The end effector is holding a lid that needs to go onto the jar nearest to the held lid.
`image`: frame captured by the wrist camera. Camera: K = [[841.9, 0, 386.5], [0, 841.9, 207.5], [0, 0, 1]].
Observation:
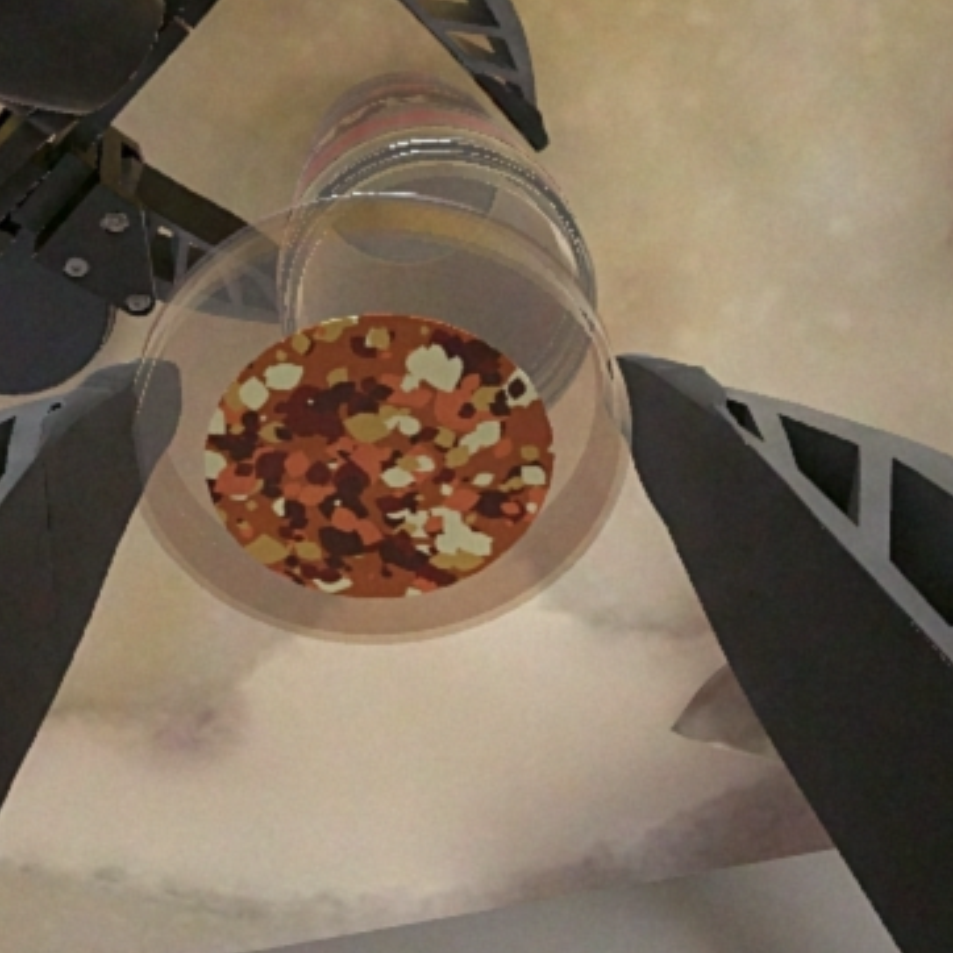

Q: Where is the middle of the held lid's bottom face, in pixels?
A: [378, 409]
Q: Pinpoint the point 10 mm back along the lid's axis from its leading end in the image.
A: [380, 456]
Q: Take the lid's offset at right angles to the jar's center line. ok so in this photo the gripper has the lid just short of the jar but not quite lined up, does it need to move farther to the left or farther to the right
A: farther to the right
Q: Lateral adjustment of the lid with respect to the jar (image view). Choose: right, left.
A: Right
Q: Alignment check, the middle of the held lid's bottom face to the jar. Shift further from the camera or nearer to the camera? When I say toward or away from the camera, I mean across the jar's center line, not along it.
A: further
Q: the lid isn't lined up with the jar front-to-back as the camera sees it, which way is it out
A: forward, toward the camera
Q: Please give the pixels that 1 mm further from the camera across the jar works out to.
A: 5.0
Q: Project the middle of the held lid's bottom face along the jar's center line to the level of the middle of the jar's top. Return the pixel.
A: [373, 306]
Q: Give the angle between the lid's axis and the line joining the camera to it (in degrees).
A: 36°
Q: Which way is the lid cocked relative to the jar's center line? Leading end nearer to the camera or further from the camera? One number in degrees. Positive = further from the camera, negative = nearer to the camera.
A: -7
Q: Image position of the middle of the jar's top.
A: [441, 319]
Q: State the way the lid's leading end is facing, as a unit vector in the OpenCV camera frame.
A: [-0.03, -0.38, 0.92]
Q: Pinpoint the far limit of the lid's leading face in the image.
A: [408, 585]
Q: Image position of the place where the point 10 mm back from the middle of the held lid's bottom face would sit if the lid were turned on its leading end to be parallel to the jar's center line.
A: [380, 448]
